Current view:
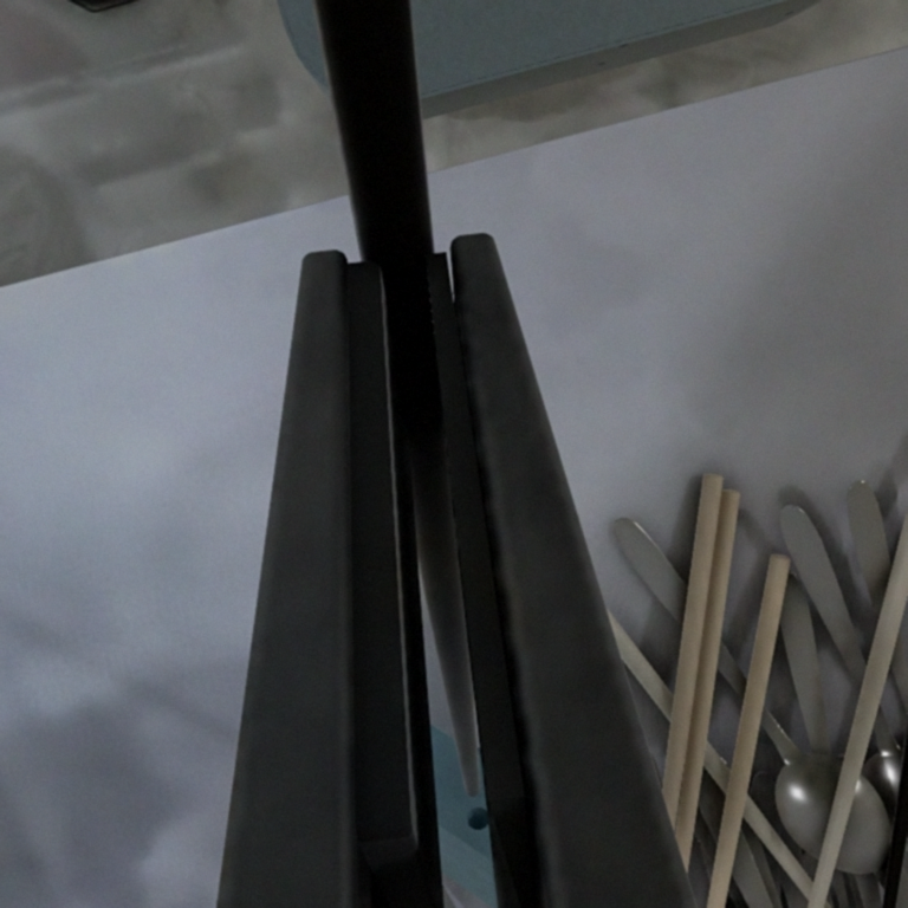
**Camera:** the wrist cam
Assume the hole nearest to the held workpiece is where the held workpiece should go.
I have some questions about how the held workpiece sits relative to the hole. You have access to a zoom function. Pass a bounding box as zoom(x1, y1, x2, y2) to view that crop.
zoom(410, 720, 550, 860)
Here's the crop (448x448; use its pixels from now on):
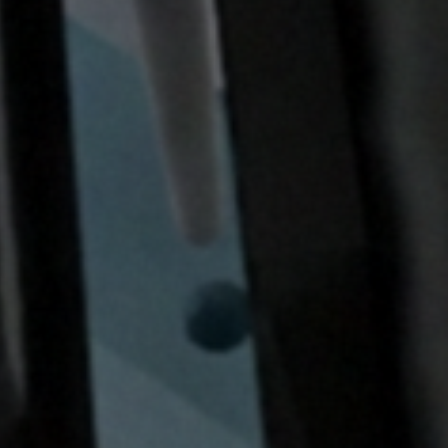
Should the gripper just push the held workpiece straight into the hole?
Not yet. Swing the held workpiece's rear end 13° away from the camera, pivoting on its leading end. Then guide it straight in.
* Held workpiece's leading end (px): [201, 224]
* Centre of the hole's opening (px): [218, 316]
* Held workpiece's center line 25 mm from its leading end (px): [191, 152]
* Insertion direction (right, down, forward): [0.08, 0.75, 0.66]
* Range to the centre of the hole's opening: 28.9 cm
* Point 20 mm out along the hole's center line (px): [205, 218]
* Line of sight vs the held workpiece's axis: 13°
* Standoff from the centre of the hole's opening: 0.0191 m
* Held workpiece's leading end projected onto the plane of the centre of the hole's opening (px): [213, 317]
